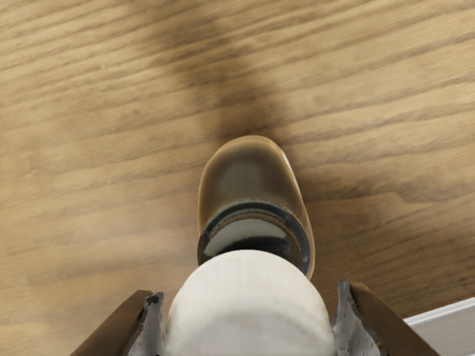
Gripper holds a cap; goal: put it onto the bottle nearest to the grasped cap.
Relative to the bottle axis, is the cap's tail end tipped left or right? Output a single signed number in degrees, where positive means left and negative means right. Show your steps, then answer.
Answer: Leading end at (247, 316)
10 mm back along its center line: (248, 343)
If it were straight, that would be at (244, 339)
The difference has a component of 4.9 px right
At about 5.52 px/mm, that's 4.9 / 5.52 = 0.9 mm
Its tail end leans asin(0.9 / 10) = 5° that way, so its leading end points left
Final answer: -5
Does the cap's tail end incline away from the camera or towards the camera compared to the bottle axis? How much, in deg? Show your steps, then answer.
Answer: Leading end at (247, 316)
10 mm back along its center line: (248, 343)
If it were straight, that would be at (244, 339)
The difference has a component of 3.6 px away from the camera
At about 5.2 px/mm, that's 3.6 / 5.2 = 0.7 mm
Its tail end leans asin(0.7 / 10) = 4° that way, so its leading end points towards the camera
Final answer: 4° away
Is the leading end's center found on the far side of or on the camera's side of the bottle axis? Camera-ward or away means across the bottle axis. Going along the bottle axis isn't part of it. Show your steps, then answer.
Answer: Leading end at (247, 316), bottle at (250, 273)
Gap along the axis ≈ 15.6 mm
Pushed straight on, it lands at (250, 289)
Its miss has a component of 16.0 px away from the camera
Scale that way ≈ 4.18 px/mm
Offset = 16.0 / 4.18 = 3.8 mm
Final answer: Far side
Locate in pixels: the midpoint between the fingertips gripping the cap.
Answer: (247, 311)
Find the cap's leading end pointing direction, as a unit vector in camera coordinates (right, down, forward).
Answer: [-0.01, -0.21, 0.98]
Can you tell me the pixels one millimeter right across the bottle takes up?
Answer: 4.4
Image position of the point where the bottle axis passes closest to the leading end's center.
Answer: (247, 298)
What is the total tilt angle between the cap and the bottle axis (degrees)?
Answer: 6
